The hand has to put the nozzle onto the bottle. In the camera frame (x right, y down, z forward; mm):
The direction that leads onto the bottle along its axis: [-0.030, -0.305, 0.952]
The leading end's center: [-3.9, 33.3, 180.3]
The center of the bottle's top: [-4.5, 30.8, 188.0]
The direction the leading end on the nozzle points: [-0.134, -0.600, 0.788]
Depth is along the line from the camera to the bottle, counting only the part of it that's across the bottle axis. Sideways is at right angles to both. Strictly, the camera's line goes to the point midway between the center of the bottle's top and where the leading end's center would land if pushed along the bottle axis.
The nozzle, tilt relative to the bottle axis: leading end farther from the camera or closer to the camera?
Closer

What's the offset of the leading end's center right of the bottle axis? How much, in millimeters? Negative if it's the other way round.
0.3

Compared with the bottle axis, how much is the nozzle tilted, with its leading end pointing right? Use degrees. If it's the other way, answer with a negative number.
-6
